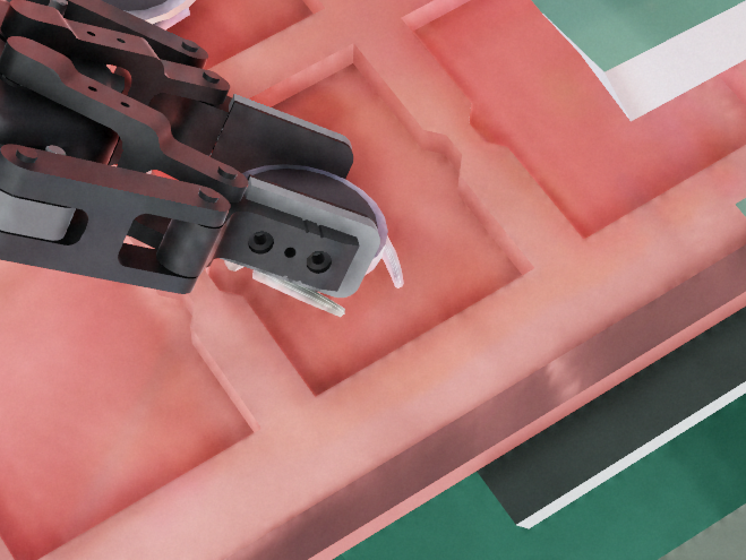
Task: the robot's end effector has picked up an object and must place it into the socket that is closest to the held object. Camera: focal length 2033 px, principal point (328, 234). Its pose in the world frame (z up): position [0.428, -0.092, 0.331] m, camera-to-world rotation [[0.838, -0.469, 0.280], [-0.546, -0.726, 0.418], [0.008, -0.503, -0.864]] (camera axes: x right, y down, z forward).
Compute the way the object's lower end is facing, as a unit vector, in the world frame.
[-0.36, -0.19, -0.91]
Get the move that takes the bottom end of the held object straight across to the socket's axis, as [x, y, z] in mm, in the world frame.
[18.5, 9.1, 0.0]
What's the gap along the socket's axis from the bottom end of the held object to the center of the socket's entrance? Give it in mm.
12 mm
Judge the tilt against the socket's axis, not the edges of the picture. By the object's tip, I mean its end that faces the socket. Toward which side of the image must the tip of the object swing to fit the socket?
Right
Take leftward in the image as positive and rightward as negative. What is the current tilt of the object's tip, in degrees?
11°
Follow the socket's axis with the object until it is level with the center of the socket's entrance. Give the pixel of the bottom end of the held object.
(297, 265)
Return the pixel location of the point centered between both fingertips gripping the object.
(337, 212)
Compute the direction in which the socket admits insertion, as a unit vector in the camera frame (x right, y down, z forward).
[-0.01, 0.50, 0.86]
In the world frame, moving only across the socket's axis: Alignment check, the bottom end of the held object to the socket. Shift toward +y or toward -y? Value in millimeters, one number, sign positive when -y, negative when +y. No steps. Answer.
-9
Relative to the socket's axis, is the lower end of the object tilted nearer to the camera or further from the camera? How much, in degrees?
21° nearer
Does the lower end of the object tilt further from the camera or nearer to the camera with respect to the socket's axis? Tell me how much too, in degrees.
21° nearer
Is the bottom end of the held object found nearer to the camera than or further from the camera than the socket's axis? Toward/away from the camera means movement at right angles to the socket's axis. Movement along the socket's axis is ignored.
nearer
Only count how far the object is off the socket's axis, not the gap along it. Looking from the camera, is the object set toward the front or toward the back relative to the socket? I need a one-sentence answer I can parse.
It is set toward the front.
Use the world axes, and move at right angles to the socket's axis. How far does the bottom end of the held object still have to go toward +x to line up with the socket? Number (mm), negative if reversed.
18
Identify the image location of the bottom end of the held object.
(297, 244)
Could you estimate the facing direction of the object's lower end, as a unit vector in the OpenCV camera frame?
[-0.20, 0.76, 0.61]
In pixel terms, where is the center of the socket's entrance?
(335, 211)
